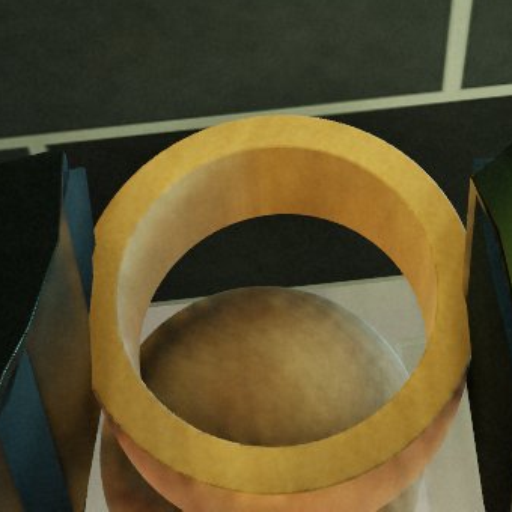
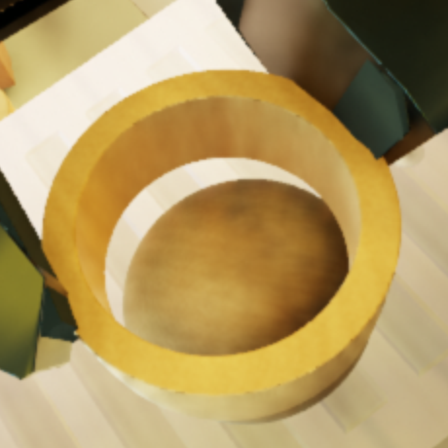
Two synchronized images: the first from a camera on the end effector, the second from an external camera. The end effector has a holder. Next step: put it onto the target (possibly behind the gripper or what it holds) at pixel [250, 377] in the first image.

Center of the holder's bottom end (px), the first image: (282, 341)
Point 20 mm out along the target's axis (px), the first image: (237, 296)
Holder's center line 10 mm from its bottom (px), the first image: (279, 304)
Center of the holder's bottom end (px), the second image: (222, 263)
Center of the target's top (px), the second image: (246, 261)
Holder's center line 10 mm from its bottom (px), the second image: (215, 234)
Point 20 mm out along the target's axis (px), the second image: (244, 209)
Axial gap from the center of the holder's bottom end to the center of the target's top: 8 mm
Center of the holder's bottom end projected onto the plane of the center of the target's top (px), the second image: (225, 280)
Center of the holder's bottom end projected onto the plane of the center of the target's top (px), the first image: (285, 371)

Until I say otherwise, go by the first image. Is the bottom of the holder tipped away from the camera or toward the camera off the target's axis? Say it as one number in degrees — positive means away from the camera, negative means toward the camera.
3.3

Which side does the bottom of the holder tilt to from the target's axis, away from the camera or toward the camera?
Away

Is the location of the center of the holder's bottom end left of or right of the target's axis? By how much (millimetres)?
4 mm right

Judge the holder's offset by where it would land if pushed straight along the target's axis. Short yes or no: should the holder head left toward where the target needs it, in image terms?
Yes

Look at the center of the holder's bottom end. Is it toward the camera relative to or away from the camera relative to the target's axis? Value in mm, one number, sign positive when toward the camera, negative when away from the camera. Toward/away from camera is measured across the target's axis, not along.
0
